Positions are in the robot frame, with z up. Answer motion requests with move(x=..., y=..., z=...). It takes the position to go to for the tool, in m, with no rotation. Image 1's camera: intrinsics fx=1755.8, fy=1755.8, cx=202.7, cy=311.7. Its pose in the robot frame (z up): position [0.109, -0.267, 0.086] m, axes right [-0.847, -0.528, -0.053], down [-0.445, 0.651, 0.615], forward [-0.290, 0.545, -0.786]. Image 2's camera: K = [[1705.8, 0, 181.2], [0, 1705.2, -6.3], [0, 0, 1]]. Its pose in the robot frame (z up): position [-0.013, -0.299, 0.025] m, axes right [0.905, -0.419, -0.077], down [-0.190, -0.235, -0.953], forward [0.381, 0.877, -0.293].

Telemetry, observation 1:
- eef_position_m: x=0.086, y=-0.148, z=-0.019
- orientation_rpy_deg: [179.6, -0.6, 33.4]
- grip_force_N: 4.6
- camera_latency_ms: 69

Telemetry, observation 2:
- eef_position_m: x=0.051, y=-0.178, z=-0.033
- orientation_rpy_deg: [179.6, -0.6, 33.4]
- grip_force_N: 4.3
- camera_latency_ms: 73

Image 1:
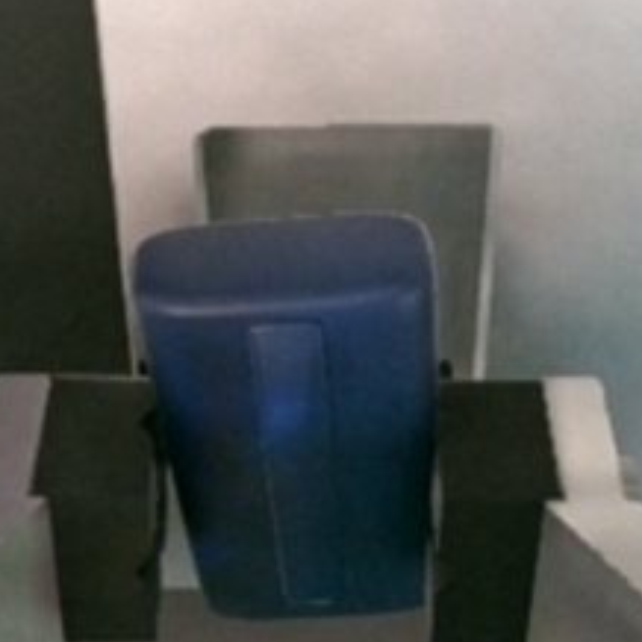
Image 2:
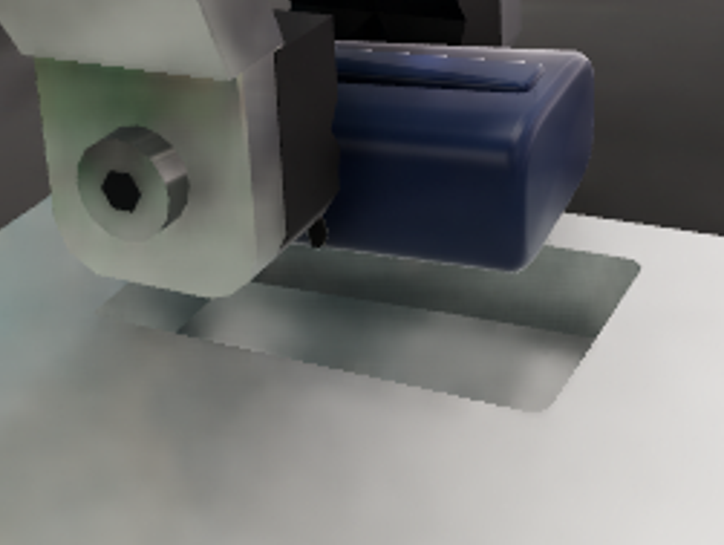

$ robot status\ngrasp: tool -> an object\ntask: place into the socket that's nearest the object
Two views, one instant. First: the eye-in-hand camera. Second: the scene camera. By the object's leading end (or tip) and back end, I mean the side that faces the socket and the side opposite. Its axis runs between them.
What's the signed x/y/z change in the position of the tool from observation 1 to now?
x=-0.035, y=-0.030, z=-0.014
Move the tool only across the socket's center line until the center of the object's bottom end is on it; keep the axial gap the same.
move(x=0.050, y=-0.184, z=-0.033)
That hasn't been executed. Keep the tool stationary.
move(x=0.051, y=-0.178, z=-0.033)
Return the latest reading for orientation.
[179.6, -0.6, 33.4]
